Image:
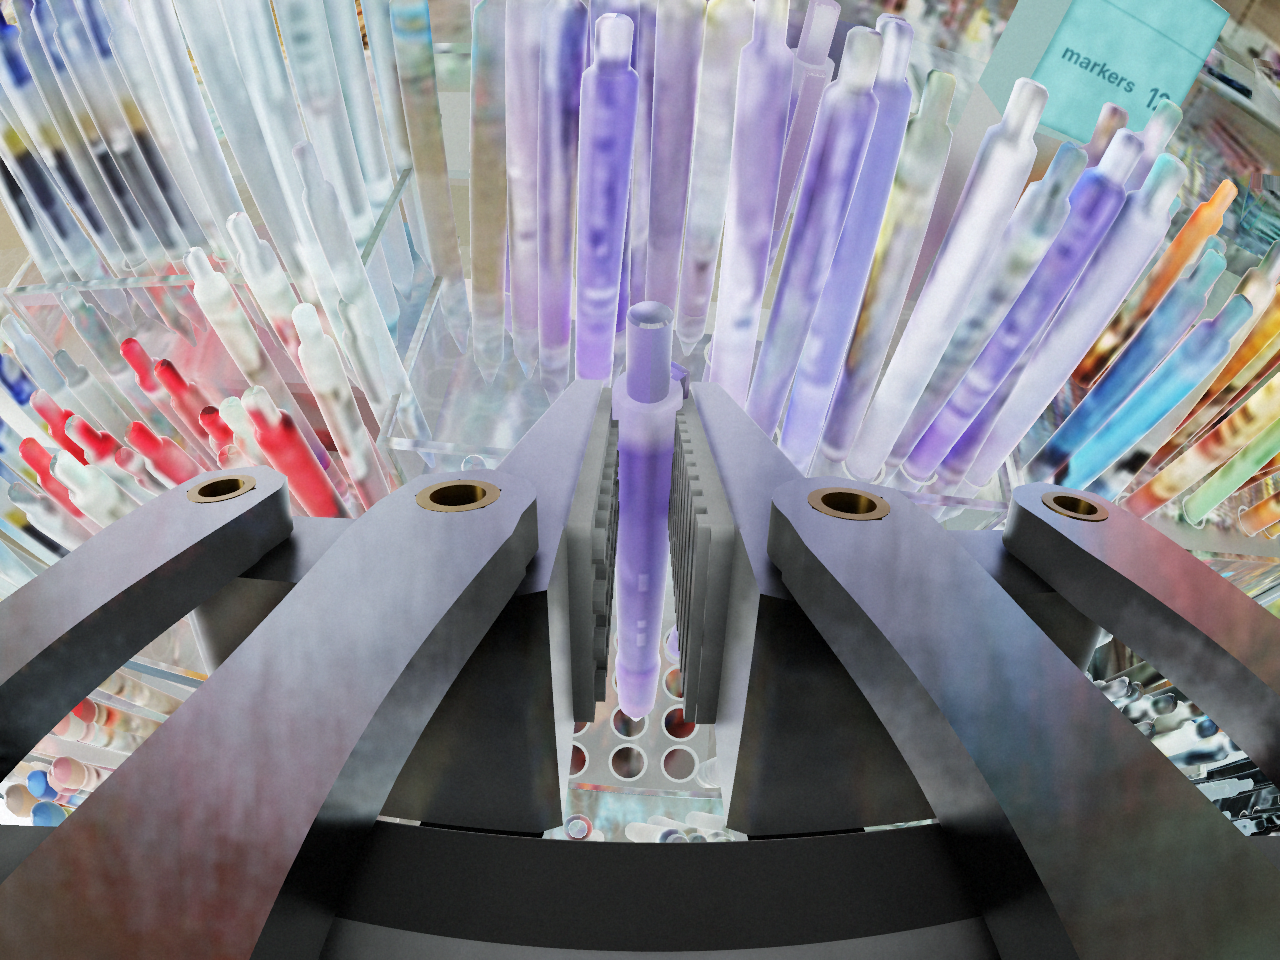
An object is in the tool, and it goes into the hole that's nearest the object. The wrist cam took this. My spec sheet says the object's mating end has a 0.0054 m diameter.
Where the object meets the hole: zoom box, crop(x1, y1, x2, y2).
crop(570, 660, 690, 780)
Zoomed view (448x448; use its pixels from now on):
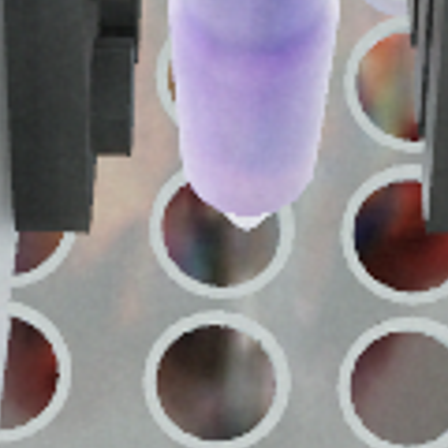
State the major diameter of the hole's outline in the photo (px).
121 px
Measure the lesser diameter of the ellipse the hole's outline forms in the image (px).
117 px
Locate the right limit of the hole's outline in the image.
(283, 228)
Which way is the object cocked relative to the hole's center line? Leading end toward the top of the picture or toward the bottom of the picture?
Down
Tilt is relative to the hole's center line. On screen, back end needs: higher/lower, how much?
Lower, 12.5°
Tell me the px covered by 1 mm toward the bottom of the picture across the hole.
10.2
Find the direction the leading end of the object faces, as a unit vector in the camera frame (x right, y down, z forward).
[-0.02, 0.65, 0.76]
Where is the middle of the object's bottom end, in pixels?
(246, 221)
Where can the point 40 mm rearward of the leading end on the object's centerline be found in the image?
(253, 29)
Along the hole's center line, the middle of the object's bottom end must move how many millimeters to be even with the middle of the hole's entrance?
Unclear from nearly end-on: roughly 12 to 36 mm. A look from the side would help.
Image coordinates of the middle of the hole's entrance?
(222, 227)
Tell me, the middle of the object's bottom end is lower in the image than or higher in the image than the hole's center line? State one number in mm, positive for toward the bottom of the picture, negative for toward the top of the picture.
3.2
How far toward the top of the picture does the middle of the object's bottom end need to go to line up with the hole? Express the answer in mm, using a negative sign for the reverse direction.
3.2
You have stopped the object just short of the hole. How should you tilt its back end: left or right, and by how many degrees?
Right, 3.4°
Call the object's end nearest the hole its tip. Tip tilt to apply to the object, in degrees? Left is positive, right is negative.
+3.4°
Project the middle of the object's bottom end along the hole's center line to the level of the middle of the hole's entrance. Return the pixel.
(221, 261)
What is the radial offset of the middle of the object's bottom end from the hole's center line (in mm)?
3.2 mm
